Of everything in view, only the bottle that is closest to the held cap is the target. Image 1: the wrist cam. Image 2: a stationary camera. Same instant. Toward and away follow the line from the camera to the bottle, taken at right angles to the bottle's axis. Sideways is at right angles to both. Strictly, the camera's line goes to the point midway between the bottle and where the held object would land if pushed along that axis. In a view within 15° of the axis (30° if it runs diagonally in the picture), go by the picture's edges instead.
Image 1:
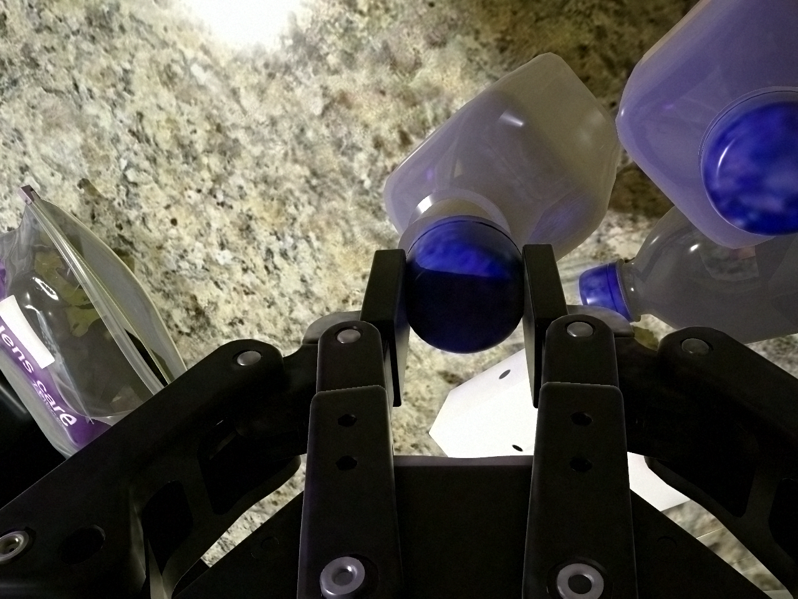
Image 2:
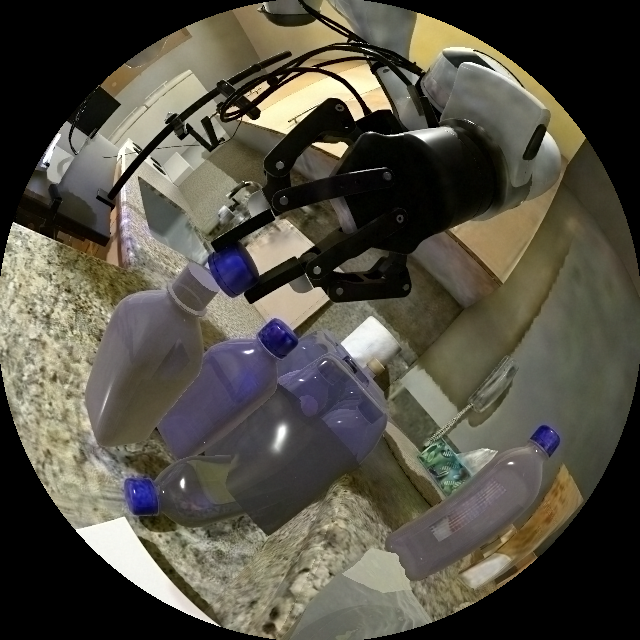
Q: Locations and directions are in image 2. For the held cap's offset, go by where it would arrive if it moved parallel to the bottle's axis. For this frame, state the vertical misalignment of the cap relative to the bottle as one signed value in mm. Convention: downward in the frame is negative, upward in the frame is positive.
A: -8 mm

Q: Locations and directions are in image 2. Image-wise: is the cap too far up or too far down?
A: Too far down

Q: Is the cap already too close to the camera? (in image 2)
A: No

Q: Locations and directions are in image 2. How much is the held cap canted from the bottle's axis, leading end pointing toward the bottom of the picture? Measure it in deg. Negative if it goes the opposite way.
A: -14

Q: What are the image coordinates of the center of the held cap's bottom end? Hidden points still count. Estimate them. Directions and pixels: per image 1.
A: (463, 269)

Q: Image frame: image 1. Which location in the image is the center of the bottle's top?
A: (441, 260)

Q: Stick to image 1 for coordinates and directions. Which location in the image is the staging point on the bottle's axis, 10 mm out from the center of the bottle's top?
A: (430, 274)

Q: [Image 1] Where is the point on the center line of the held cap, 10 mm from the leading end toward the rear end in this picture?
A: (463, 288)

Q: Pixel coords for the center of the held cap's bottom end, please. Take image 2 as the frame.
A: (222, 275)

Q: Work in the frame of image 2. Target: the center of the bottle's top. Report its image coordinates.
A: (204, 276)

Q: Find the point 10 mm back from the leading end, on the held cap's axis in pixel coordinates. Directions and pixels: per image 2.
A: (236, 267)

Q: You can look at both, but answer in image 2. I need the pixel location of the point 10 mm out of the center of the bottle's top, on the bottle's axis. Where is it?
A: (214, 264)

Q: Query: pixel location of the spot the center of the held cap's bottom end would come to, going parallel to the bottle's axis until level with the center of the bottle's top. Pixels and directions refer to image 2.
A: (214, 285)

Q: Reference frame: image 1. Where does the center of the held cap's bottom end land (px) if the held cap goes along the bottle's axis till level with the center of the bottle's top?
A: (470, 258)
